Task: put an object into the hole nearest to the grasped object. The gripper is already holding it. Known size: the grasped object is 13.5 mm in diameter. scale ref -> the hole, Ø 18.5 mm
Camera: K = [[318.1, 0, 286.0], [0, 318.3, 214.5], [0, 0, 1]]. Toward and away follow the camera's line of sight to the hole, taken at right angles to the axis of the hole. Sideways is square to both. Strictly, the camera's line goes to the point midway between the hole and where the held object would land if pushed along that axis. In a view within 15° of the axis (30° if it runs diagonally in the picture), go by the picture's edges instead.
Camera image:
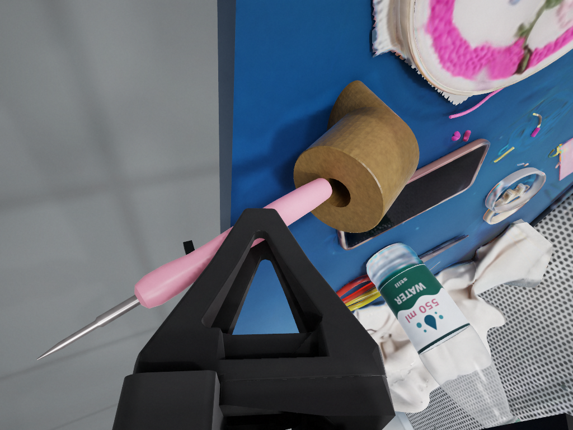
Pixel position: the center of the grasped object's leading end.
(324, 187)
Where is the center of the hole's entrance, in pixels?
(334, 193)
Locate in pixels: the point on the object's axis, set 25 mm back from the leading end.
(288, 208)
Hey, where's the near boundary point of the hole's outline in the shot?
(343, 184)
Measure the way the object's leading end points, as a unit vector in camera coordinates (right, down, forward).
[0.76, -0.46, 0.46]
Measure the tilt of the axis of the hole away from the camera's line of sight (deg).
48
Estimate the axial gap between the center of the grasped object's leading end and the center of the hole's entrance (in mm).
3
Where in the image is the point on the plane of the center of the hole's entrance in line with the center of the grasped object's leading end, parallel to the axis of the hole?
(327, 184)
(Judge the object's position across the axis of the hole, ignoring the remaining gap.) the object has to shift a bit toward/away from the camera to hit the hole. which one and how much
away, 2 mm
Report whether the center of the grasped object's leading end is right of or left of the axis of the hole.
left
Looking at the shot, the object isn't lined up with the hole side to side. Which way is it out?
Left
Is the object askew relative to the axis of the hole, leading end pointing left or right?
right
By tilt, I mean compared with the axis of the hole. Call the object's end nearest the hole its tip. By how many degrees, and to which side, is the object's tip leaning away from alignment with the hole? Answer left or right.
13 degrees, right
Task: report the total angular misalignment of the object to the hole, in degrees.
13
